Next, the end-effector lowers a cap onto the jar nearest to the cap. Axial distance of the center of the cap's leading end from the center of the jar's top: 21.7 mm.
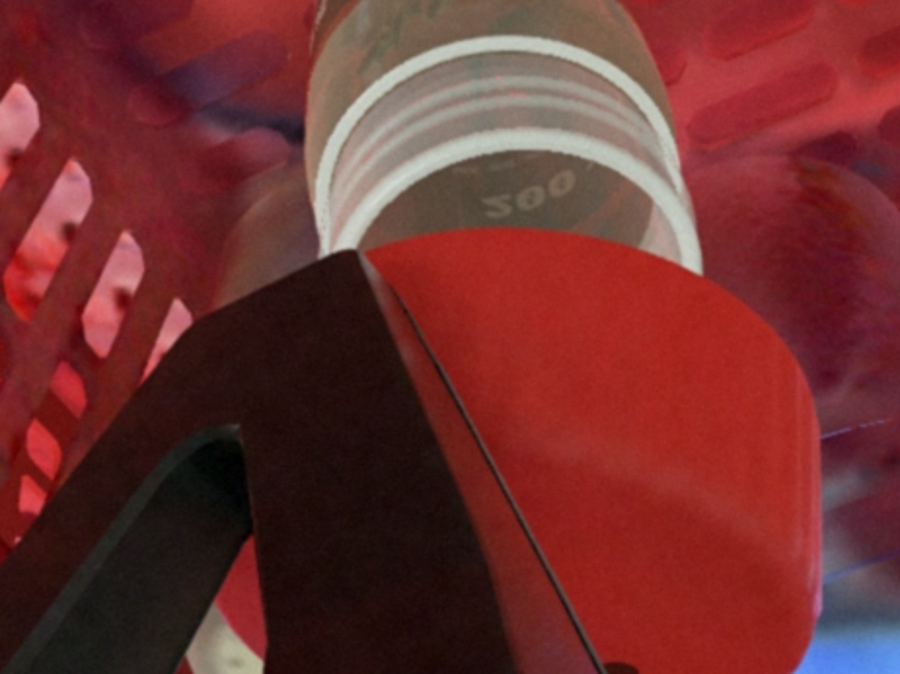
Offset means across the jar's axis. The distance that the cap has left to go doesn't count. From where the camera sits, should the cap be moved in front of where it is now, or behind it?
behind
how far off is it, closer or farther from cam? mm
closer, 3.3 mm
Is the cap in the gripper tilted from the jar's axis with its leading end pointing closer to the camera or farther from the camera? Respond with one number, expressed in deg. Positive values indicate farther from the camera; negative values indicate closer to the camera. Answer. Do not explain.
-5
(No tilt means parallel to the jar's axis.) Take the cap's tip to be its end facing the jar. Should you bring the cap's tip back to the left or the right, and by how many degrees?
The left, 13°
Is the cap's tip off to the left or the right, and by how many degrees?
The right, 13°
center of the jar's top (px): (516, 300)
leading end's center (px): (529, 442)
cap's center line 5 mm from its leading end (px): (522, 495)
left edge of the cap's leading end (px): (258, 436)
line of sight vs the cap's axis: 51 deg
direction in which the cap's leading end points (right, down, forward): [0.15, -0.62, 0.77]
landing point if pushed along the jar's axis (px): (502, 272)
